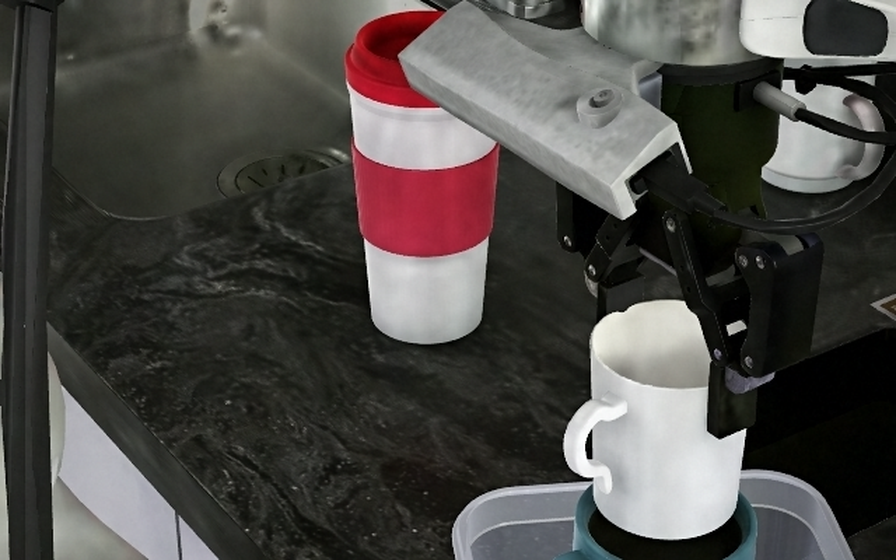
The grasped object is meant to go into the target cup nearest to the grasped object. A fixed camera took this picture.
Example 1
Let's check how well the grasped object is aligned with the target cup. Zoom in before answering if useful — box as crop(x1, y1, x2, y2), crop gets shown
crop(510, 240, 830, 560)
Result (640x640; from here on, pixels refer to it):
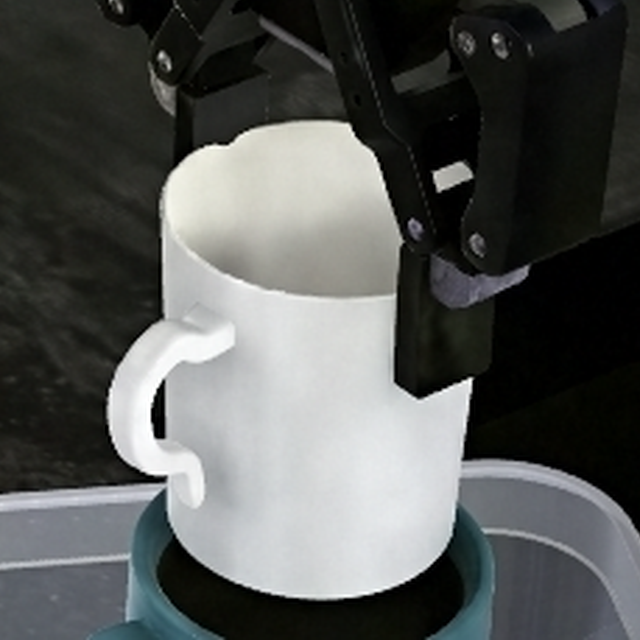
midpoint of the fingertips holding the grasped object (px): (320, 325)
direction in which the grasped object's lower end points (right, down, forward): [0.01, 0.86, 0.51]
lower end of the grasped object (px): (309, 511)
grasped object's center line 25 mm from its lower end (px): (315, 422)
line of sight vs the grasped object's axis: 53°
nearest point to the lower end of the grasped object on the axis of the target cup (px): (312, 549)
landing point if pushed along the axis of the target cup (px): (309, 516)
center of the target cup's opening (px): (312, 553)

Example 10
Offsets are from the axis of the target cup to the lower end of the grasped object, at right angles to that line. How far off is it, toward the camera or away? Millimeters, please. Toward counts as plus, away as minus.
-13.9 mm

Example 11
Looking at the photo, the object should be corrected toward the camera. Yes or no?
Yes

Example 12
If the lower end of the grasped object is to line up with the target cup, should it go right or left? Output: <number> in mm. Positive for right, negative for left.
1.1
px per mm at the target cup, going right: 4.5

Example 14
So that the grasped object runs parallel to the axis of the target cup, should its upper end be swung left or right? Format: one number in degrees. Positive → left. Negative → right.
0

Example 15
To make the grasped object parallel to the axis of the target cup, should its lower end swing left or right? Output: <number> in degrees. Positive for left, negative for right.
0
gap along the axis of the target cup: 1.2 mm
